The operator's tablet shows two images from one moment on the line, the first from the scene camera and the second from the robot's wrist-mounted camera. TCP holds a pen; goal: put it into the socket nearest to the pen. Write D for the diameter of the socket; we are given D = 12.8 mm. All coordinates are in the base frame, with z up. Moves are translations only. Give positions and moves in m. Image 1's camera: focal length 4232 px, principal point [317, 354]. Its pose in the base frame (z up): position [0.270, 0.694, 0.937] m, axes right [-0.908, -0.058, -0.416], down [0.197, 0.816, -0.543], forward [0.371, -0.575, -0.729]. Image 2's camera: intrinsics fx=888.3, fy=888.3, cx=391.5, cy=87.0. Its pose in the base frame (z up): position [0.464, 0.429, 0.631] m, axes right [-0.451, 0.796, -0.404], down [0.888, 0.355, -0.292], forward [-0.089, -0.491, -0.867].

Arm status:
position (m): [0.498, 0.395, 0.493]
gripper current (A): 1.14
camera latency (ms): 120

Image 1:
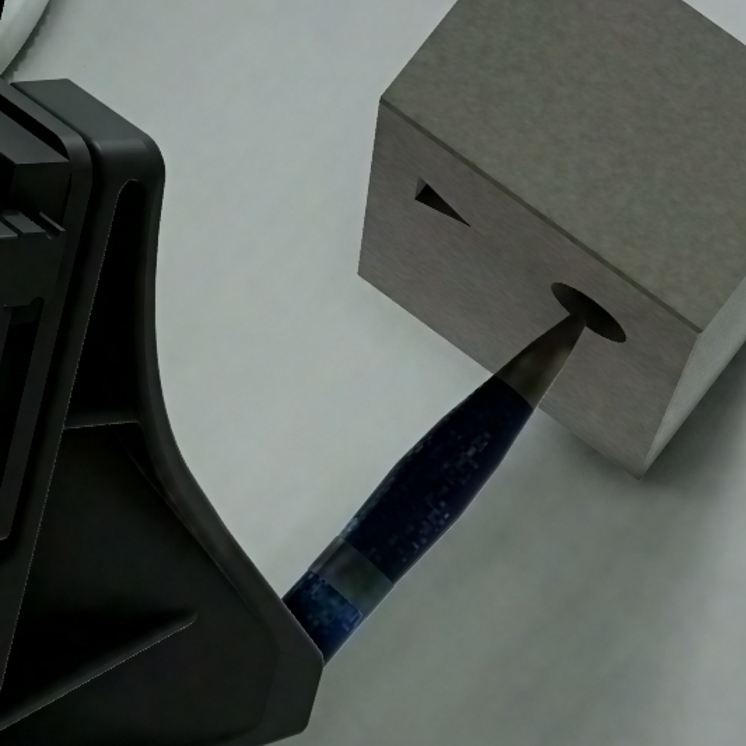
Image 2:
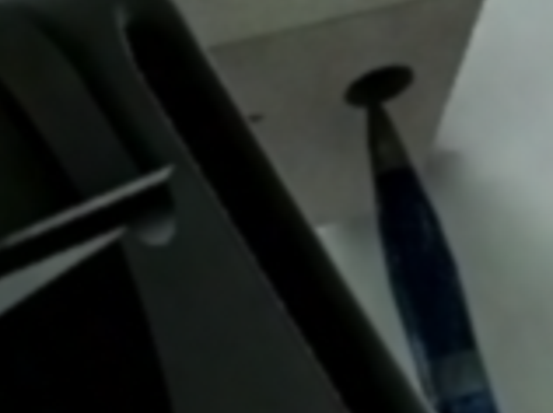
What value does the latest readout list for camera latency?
120 ms

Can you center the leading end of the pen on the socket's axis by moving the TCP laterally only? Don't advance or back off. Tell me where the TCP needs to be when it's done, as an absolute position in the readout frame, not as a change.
[0.496, 0.397, 0.496]
